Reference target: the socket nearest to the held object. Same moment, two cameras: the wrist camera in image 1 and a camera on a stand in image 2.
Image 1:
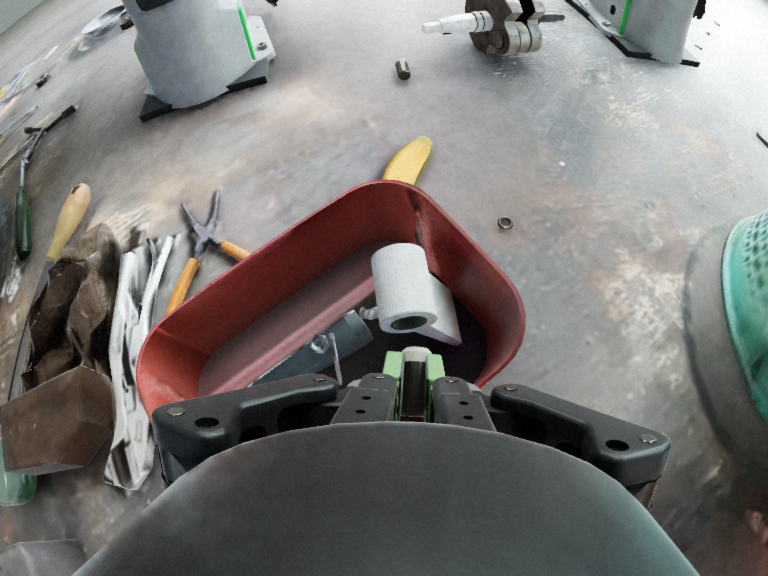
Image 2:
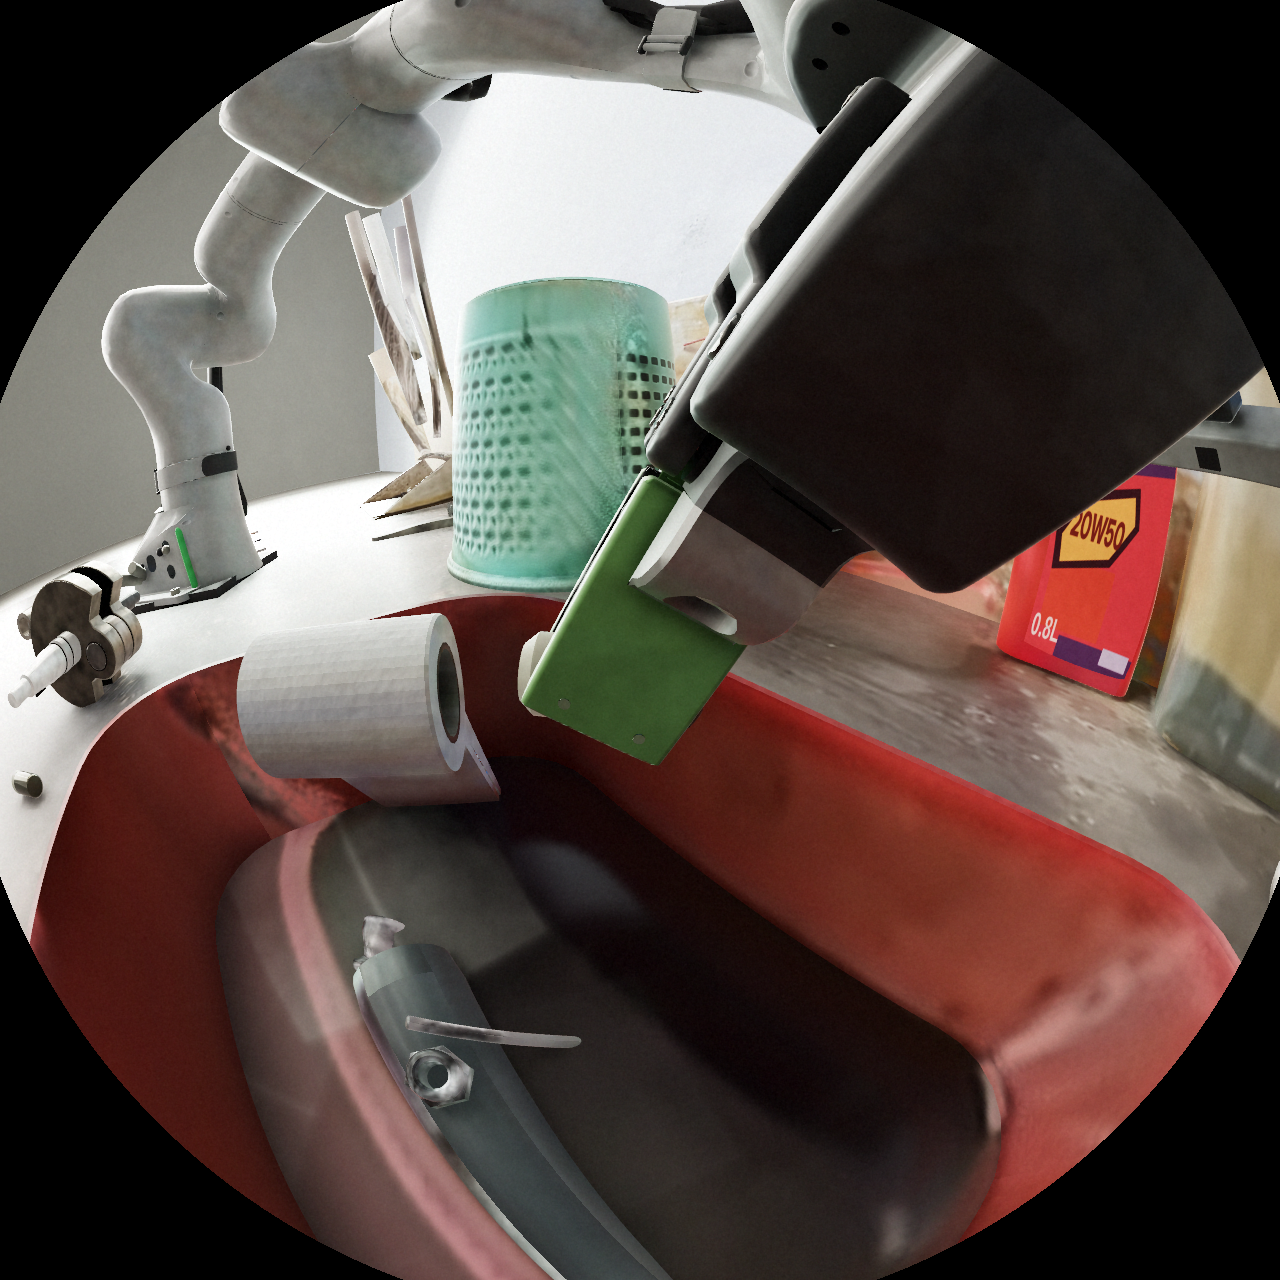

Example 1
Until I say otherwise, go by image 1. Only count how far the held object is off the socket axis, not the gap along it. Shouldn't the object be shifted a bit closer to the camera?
No
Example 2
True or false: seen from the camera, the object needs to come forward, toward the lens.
False
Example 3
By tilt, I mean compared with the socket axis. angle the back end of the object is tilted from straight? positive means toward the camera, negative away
-5°
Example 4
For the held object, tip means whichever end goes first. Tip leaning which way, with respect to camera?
Toward the camera.
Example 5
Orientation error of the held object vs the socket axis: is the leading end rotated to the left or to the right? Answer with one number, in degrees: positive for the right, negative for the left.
12
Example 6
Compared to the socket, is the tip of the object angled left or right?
Right.
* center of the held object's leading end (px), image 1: (416, 348)
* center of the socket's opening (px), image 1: (408, 323)
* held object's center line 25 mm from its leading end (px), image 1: (413, 405)
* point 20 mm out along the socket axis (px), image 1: (415, 365)
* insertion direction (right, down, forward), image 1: [-0.13, -0.89, 0.43]
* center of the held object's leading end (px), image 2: (524, 671)
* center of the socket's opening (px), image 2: (449, 692)
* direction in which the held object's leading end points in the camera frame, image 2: [-0.99, -0.09, -0.05]
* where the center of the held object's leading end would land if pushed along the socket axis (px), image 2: (448, 678)
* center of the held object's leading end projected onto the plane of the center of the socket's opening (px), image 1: (412, 321)
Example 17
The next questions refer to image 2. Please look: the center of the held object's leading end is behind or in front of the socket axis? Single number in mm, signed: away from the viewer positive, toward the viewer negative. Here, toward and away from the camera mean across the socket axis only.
0
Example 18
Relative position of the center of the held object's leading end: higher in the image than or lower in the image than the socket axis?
higher
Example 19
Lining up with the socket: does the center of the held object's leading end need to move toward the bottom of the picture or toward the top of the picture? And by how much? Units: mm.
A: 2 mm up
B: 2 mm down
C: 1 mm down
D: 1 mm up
B
